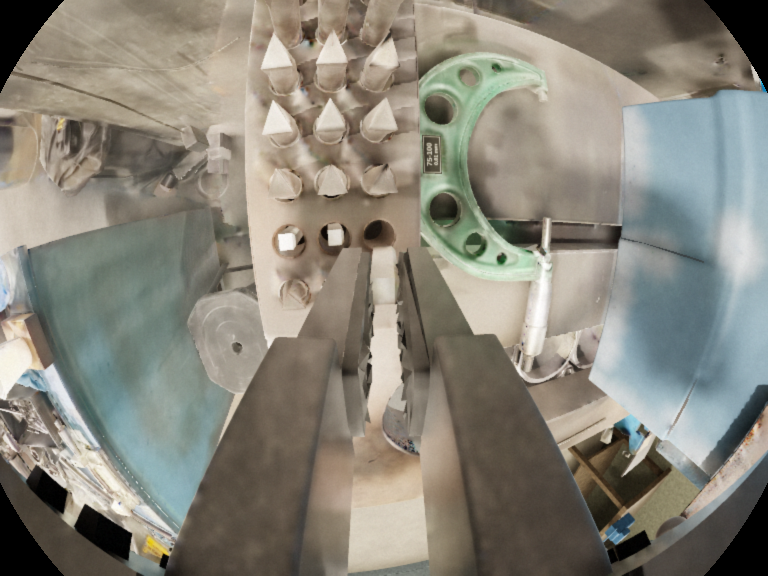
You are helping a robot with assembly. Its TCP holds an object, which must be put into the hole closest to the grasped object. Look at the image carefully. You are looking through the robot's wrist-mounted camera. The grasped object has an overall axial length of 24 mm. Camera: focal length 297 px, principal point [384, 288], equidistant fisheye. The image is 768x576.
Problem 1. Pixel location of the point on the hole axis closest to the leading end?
[397, 249]
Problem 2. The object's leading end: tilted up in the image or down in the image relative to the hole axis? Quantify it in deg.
Up, 6°
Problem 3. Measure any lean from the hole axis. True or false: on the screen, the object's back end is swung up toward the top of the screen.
False
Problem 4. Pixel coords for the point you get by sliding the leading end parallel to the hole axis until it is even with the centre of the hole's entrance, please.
[369, 240]
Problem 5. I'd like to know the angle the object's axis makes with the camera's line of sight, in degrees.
18°
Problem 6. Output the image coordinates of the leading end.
[384, 256]
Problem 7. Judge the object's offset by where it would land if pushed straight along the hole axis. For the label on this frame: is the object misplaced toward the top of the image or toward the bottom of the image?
Bottom
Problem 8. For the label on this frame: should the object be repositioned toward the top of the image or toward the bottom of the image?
Top
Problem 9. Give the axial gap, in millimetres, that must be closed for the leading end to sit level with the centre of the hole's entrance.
Unclear from nearly end-on: probably 25 to 37 mm. A look from the side would settle it.
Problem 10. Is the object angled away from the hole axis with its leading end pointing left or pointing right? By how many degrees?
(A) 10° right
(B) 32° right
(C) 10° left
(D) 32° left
A
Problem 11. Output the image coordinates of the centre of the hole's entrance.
[379, 235]
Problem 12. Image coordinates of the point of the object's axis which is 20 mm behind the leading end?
[384, 284]
